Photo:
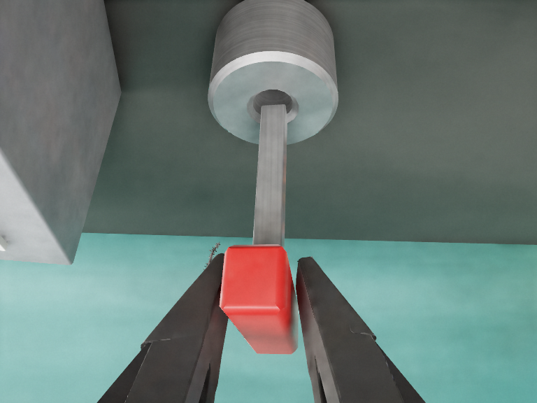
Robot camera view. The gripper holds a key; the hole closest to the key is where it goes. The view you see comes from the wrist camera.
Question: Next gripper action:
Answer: It's lined up and straight, so guide it straight in.

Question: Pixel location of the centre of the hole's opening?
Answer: (272, 108)

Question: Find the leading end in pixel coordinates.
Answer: (274, 111)

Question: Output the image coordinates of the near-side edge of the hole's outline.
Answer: (273, 90)

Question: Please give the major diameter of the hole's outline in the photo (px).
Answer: 49 px

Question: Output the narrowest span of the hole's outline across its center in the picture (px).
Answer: 34 px

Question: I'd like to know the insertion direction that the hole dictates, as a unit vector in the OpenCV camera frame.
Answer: [0.03, -0.86, 0.51]

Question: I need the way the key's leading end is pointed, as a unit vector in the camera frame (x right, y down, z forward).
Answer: [0.04, -0.87, 0.50]

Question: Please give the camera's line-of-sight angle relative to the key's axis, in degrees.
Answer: 48°

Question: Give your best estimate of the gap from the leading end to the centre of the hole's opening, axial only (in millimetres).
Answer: 1 mm

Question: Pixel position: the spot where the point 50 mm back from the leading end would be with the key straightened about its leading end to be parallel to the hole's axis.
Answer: (271, 248)

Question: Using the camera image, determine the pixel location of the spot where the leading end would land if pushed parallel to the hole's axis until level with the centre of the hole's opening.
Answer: (274, 109)

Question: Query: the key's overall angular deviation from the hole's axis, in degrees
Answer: 1°
